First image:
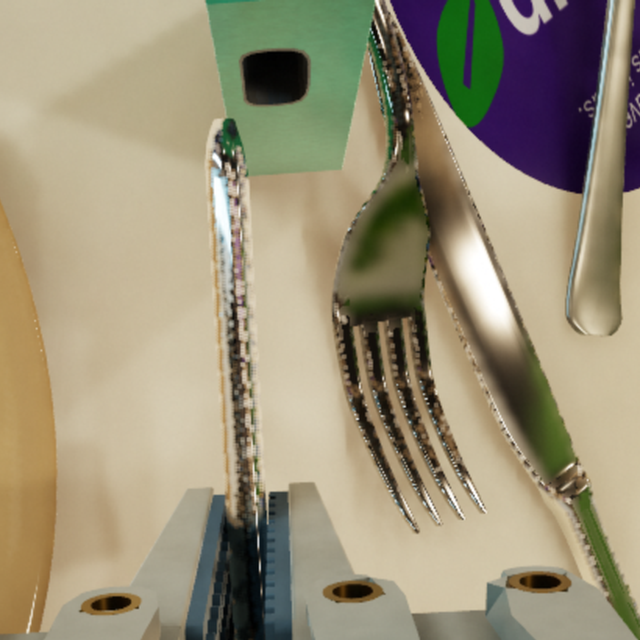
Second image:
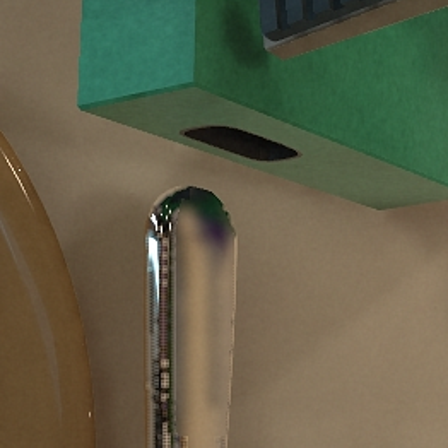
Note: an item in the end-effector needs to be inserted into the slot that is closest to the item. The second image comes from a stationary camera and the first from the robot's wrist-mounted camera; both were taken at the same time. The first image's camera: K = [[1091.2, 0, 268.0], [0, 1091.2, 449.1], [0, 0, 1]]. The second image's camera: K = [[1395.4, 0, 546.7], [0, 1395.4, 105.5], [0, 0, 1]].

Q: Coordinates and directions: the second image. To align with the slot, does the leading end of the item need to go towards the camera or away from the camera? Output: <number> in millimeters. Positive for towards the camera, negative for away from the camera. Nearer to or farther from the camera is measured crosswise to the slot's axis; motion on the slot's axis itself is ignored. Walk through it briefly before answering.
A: The second image: leading end at (194, 189), slot at (244, 144)
The first image: leading end at (225, 125), slot at (276, 79)
Let g be the gap along the axis, d the offset away from the second image's camera, and s the offset to the right in the second image
s ≈ -7.7 mm
In the second image it looks 7.4 mm out along the axis: 0.96 g + 0.26 d = 7.4
In the first image it looks -7.7 mm across the axis (right is positive): -0.62 d + 0.78 s = -7.7
Solving: g = 7.0 mm, d = 2.7 mm
Answer: 2.7

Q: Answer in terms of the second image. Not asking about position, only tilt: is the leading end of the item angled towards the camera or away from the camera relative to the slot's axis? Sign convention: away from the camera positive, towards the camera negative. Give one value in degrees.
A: -1

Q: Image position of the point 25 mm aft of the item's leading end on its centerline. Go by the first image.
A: (234, 298)

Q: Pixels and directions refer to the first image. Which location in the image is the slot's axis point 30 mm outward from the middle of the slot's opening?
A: (289, 283)

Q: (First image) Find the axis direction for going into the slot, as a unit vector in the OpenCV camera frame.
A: [-0.07, -1.00, 0.00]

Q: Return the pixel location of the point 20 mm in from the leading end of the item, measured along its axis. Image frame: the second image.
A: (190, 314)

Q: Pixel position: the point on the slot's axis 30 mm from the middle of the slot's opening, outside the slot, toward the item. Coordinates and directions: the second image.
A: (242, 330)

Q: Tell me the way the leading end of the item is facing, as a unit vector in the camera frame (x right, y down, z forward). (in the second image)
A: [-0.04, -0.96, 0.27]

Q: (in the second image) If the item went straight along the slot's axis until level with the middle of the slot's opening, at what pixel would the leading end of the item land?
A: (195, 147)

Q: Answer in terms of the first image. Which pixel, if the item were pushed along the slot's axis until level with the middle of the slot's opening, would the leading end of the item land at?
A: (222, 77)
